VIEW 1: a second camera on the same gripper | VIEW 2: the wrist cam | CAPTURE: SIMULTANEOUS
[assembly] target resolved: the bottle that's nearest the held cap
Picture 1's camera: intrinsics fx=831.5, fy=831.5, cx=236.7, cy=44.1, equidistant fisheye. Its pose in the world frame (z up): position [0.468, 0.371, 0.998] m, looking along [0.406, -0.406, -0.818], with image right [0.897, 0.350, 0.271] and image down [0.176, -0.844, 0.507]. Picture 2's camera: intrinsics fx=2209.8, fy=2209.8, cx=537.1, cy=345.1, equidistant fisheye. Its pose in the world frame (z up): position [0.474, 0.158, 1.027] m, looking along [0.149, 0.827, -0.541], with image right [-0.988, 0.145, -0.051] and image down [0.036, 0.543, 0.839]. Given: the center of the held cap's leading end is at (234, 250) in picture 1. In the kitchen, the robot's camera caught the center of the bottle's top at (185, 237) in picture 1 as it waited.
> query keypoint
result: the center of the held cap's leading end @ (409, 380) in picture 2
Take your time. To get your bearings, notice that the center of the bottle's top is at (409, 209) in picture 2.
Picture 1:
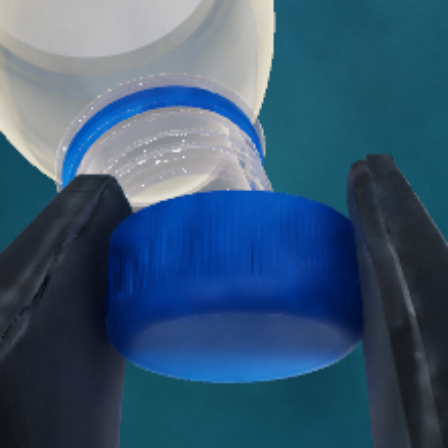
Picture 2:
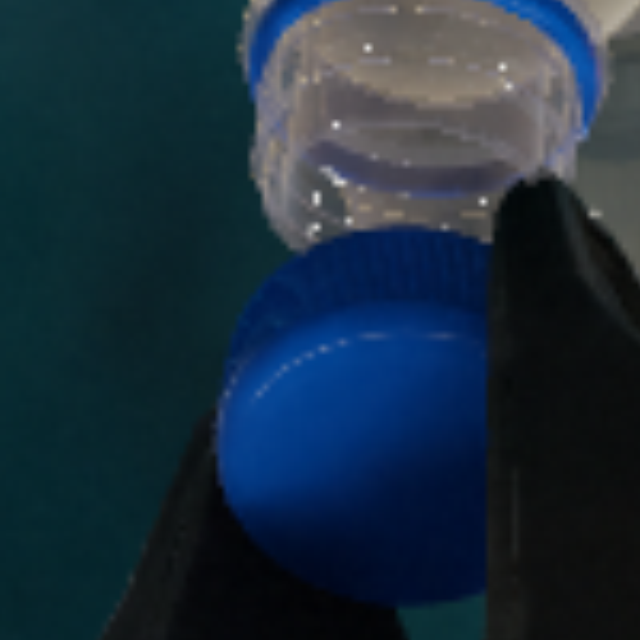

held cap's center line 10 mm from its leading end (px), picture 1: (236, 327)
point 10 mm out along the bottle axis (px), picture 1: (203, 290)
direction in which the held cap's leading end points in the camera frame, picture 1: [-0.02, -0.77, 0.64]
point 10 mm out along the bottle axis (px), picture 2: (398, 309)
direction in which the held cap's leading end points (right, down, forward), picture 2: [0.00, -0.56, 0.83]
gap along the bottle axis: 11.4 mm
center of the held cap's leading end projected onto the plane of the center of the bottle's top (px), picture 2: (419, 268)
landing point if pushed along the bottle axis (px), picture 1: (211, 191)
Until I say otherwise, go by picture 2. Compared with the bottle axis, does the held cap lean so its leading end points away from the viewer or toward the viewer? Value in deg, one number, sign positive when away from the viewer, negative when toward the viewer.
23
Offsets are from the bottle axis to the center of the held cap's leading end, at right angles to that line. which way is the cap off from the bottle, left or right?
right
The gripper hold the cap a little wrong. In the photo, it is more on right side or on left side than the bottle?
Right side
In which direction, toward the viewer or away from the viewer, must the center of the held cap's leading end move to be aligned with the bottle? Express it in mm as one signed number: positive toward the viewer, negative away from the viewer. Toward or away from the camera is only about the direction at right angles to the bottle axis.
8.4
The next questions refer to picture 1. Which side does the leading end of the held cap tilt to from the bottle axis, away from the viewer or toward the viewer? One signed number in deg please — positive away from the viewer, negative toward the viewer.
-15
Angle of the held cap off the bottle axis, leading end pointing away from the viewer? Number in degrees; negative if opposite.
-15
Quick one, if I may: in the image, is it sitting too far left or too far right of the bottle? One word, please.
right
